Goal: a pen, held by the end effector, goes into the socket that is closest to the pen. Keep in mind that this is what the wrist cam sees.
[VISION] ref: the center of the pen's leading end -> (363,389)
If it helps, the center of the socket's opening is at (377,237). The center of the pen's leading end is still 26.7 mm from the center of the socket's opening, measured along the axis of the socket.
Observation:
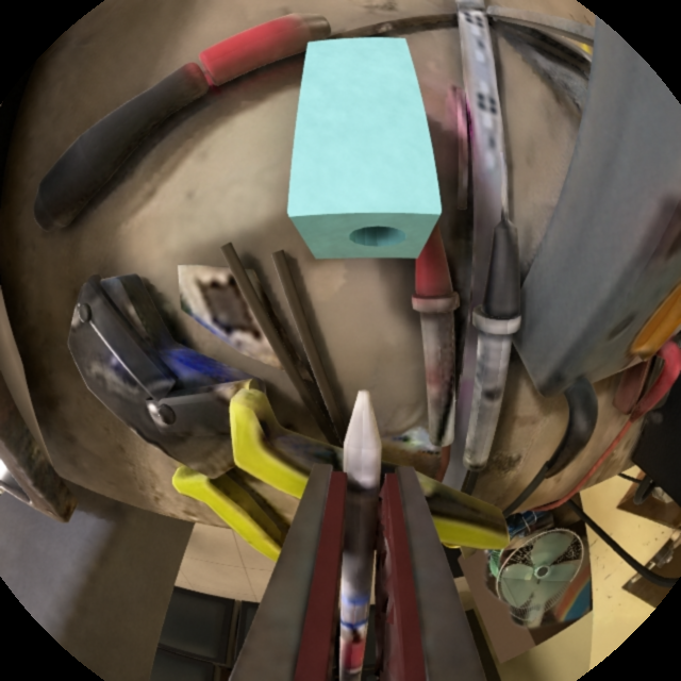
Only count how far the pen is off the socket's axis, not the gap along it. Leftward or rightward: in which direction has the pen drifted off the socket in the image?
Leftward
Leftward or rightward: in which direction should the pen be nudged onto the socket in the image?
Rightward
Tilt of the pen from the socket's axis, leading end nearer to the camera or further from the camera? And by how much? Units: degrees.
1° further
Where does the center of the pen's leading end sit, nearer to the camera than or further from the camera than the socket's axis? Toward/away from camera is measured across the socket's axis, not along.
Further
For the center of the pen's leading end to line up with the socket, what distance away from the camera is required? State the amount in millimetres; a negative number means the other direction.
-7.3
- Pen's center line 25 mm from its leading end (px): (360,506)
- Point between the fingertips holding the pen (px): (360,509)
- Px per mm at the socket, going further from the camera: 2.2
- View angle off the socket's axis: 68°
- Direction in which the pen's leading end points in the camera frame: [0.01, -1.00, 0.05]
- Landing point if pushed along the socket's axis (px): (363,251)
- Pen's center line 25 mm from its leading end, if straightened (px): (360,505)
